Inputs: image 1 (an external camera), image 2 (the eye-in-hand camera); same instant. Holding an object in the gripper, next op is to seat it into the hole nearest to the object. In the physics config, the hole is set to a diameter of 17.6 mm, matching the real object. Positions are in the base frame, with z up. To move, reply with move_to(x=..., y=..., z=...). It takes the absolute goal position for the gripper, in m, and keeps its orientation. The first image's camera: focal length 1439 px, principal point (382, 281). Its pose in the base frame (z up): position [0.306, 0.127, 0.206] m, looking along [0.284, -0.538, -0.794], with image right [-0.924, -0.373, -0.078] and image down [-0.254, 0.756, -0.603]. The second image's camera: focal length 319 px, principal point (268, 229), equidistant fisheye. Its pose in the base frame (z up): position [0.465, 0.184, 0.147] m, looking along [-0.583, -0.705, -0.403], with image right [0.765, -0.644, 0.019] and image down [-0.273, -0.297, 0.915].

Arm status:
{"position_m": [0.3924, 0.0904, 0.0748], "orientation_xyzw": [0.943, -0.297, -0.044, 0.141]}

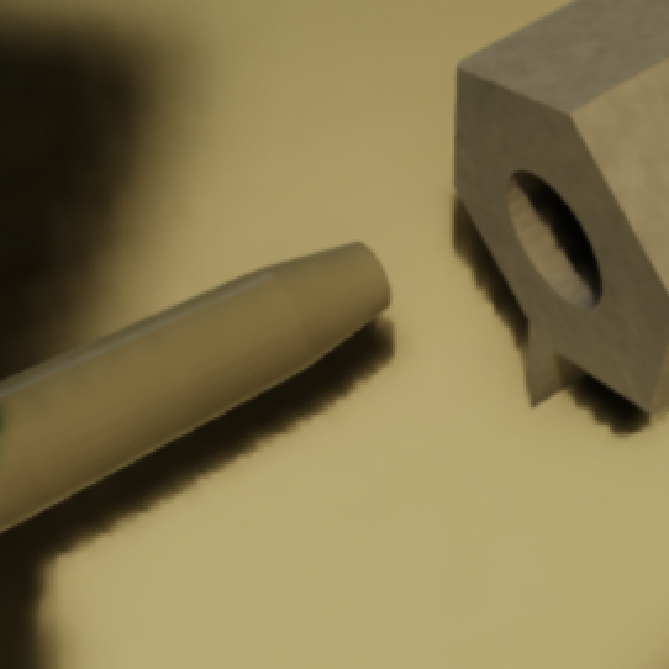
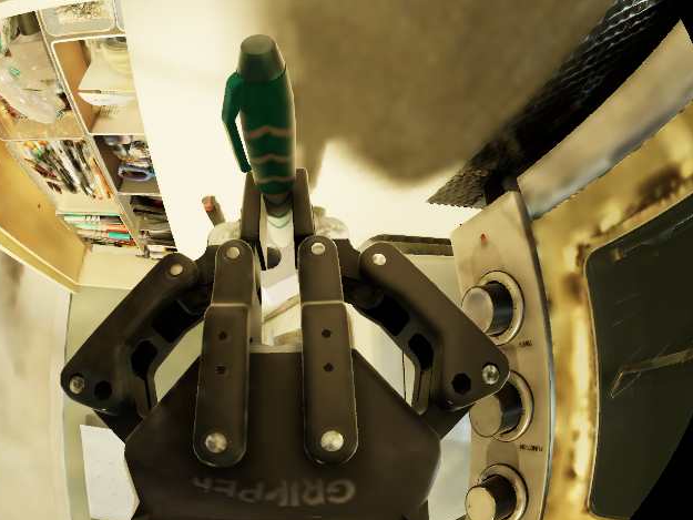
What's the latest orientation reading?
[0.943, -0.297, -0.044, 0.141]

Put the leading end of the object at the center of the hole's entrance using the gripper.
move_to(x=0.3736, y=0.0819, z=0.0783)
